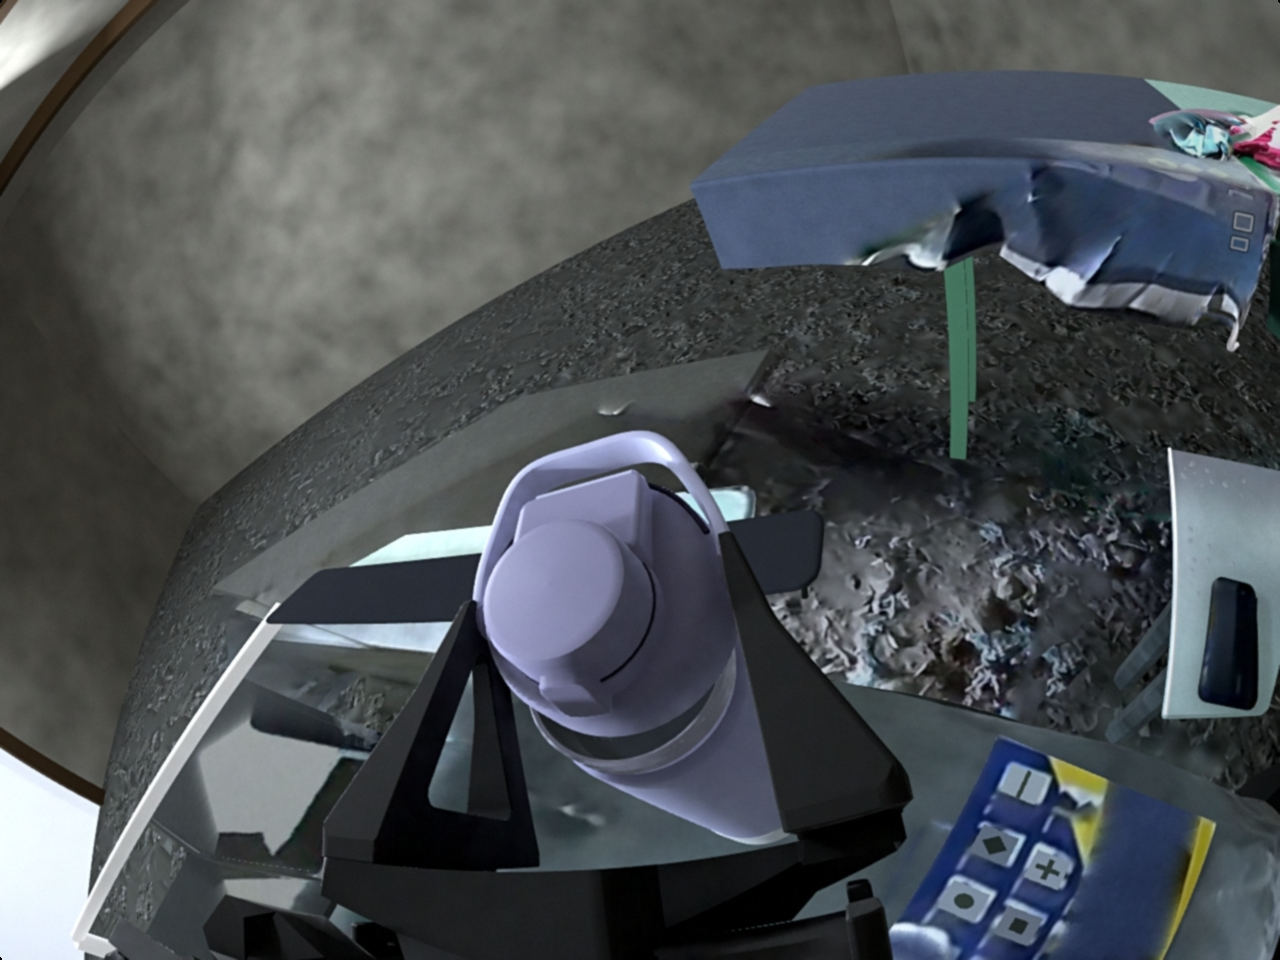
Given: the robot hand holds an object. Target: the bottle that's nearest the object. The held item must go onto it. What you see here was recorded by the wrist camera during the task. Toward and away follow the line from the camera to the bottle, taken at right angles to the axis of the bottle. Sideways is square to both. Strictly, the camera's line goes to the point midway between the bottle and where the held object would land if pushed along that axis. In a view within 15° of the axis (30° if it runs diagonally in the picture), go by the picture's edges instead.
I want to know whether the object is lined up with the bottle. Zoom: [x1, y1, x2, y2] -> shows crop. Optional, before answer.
[400, 410, 850, 860]
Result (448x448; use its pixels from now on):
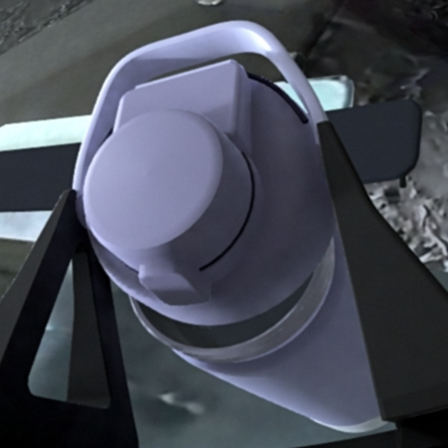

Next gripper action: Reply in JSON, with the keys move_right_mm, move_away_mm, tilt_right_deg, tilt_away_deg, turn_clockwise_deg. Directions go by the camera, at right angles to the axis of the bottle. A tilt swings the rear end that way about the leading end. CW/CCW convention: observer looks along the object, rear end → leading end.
{"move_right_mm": -8.7, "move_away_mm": -5.7, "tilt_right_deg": 2, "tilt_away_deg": 5, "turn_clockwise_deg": 0}

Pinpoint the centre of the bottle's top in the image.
(218, 249)

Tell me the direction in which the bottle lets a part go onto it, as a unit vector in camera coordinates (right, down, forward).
[0.38, 0.65, 0.66]

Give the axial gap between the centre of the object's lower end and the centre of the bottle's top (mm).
6.0 mm

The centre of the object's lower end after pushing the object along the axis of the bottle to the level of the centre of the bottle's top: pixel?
(229, 218)
